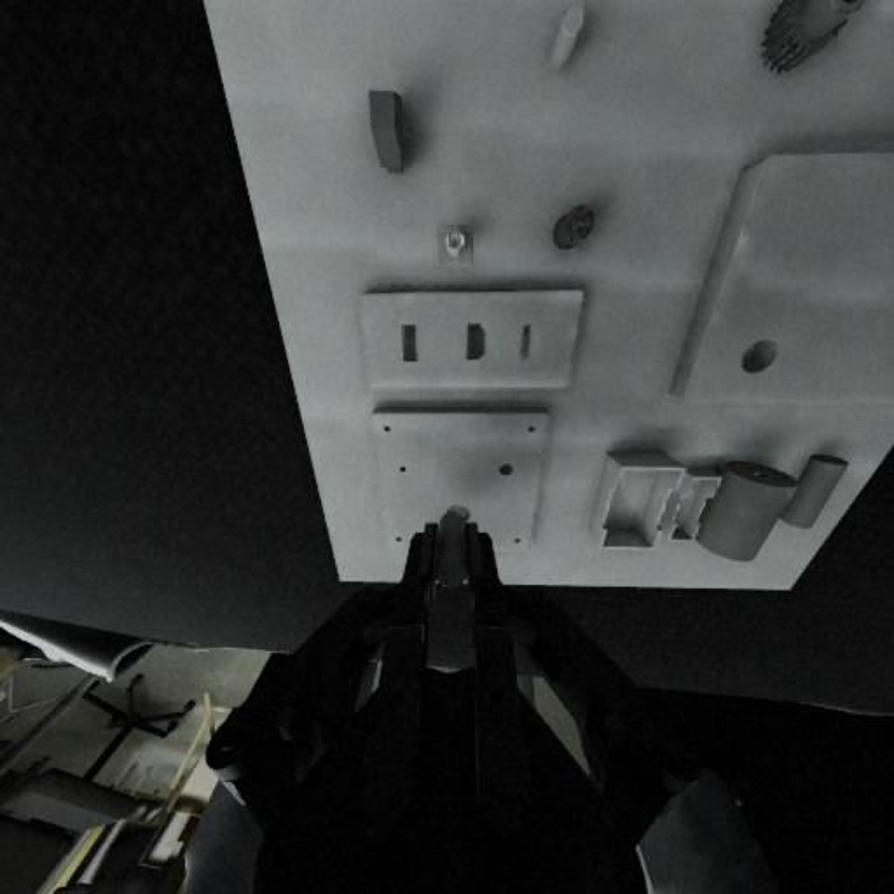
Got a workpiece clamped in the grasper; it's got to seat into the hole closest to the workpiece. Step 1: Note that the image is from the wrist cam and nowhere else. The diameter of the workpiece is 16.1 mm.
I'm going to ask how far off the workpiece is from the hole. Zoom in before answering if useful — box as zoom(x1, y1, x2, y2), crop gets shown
zoom(360, 440, 540, 620)
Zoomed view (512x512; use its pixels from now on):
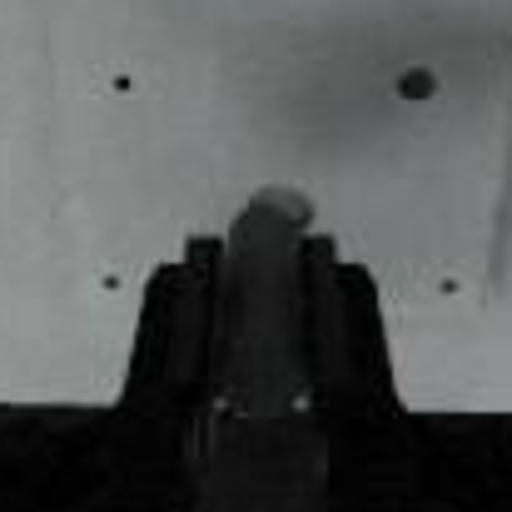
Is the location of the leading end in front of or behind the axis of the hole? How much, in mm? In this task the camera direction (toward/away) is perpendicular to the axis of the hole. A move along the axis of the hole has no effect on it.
in front, 10 mm
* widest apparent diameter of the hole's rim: 67 px
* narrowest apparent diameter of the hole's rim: 54 px
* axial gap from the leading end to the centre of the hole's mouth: 21 mm
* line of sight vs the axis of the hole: 38.3 deg
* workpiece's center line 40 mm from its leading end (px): (259, 345)
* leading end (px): (262, 237)
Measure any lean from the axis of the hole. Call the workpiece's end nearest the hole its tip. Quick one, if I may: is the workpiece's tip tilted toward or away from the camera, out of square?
Away
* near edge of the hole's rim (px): (280, 184)
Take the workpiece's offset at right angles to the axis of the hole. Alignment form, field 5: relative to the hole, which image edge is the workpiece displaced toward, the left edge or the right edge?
Left edge
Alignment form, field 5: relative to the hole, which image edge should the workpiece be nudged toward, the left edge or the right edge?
Right edge
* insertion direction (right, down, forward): [0.03, -0.42, 0.91]
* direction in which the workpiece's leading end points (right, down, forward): [0.03, -0.22, 0.98]
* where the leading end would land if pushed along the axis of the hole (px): (263, 181)
